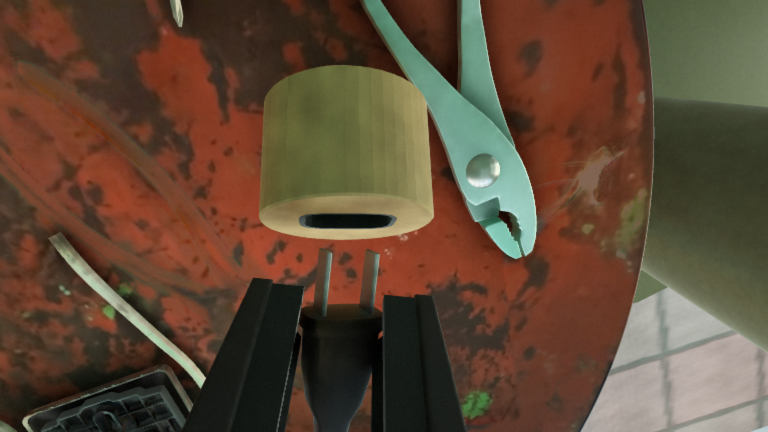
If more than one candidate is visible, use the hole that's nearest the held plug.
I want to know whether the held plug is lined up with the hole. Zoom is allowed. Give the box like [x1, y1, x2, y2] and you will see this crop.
[170, 52, 550, 432]
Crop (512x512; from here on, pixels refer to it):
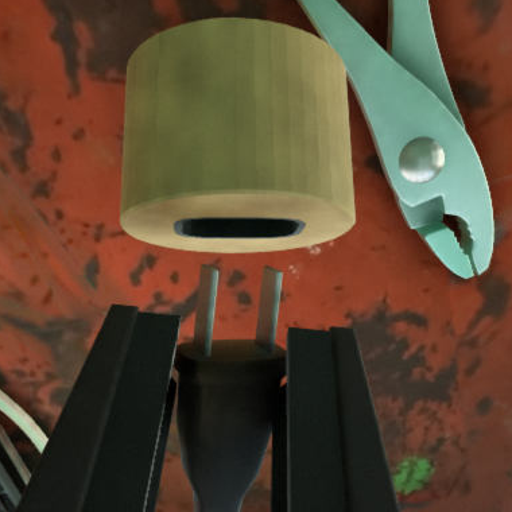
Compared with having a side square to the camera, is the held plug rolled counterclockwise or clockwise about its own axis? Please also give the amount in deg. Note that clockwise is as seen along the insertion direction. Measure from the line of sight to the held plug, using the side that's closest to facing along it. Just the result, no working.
25° clockwise
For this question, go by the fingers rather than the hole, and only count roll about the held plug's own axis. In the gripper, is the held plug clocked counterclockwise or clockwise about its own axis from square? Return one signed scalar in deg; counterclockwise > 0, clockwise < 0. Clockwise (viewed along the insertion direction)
-23
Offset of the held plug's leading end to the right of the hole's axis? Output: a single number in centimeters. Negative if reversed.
0.0
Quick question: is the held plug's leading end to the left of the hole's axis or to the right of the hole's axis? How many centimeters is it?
0.0 cm
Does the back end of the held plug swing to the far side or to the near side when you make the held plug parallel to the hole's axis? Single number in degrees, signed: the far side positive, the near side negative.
-20
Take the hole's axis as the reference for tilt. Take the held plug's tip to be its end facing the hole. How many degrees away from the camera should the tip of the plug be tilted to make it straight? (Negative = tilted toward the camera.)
20°
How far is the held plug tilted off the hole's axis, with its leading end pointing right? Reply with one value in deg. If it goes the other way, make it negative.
7
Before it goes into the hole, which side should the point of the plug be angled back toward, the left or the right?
It should be angled back toward the left.
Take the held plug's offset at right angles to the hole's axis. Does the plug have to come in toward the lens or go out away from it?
out
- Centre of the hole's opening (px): (239, 228)
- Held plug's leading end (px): (242, 267)
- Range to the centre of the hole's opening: 12.1 cm
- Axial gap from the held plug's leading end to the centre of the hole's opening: 1.0 cm
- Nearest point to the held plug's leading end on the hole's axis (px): (240, 274)
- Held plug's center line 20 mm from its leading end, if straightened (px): (243, 375)
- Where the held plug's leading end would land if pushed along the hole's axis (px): (241, 218)
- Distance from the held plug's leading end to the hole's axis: 0.8 cm
